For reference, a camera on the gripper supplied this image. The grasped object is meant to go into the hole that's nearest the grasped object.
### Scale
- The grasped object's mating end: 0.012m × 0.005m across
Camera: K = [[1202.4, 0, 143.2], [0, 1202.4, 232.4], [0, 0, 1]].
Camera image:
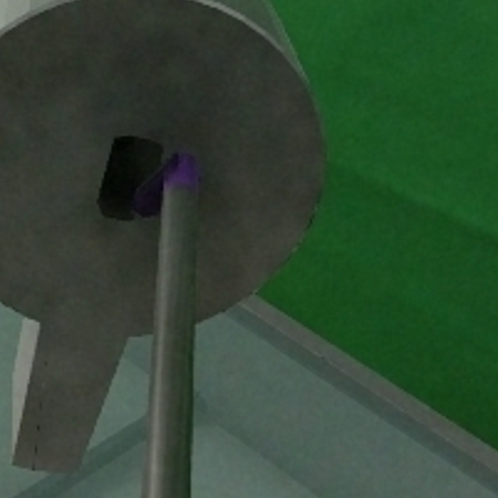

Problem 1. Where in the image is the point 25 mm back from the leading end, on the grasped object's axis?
x=159, y=267
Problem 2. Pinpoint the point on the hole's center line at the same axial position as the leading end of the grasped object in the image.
x=129, y=186
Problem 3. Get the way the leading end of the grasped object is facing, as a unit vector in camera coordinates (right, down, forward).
[0.05, -0.52, 0.85]
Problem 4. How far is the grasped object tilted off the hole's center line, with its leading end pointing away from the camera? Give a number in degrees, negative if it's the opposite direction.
2.1
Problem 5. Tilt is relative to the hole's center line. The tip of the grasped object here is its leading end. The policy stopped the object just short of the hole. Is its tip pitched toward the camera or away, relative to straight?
Its tip is pitched away from the camera.
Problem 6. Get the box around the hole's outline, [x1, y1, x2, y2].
[96, 135, 162, 221]
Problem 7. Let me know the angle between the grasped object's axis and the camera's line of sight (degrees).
28.8°
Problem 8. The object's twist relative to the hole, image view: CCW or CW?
CW
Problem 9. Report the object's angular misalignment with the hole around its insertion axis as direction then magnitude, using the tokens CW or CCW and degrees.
CW 29.0
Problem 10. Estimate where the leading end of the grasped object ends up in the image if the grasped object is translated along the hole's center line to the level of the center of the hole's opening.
x=164, y=171
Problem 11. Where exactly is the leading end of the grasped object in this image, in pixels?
x=166, y=179
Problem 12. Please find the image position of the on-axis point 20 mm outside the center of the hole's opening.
x=138, y=249
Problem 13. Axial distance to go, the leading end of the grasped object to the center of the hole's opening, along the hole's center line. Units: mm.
2.2 mm
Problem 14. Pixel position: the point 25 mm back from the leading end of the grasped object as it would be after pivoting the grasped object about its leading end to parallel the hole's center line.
x=183, y=269
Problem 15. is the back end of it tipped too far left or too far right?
left
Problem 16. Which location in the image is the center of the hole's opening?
x=128, y=179
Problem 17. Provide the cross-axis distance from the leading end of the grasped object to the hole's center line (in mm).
5.7 mm
